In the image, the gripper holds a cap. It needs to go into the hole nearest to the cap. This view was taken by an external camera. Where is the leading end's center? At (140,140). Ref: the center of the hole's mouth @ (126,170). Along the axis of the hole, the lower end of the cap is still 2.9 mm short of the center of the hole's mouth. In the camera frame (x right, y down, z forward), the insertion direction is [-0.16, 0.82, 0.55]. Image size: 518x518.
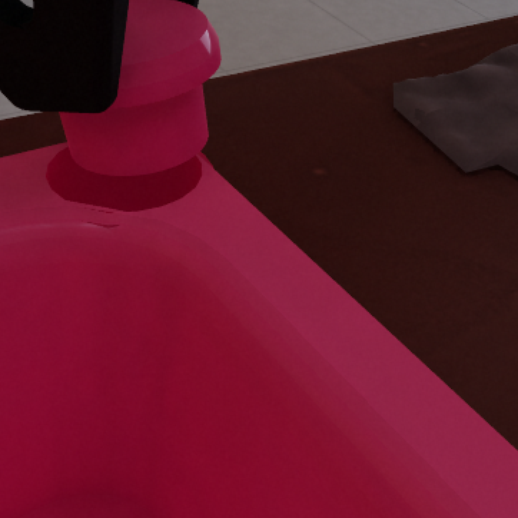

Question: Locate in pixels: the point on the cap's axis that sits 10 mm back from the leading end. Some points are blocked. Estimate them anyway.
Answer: (130,87)

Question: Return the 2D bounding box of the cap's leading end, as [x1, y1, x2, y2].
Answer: [70, 109, 208, 176]

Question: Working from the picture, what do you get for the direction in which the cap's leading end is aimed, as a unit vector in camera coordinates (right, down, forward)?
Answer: [-0.03, 0.83, 0.56]

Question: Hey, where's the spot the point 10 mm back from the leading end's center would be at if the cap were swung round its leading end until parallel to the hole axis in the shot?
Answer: (138,87)

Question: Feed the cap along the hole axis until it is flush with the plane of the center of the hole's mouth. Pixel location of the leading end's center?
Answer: (141,155)

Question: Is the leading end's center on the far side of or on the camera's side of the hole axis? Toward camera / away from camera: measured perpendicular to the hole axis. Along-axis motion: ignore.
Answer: far side

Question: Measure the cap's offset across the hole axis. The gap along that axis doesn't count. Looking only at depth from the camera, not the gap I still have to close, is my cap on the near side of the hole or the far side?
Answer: It's on the far side.

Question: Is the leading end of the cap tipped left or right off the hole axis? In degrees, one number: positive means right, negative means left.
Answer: 7
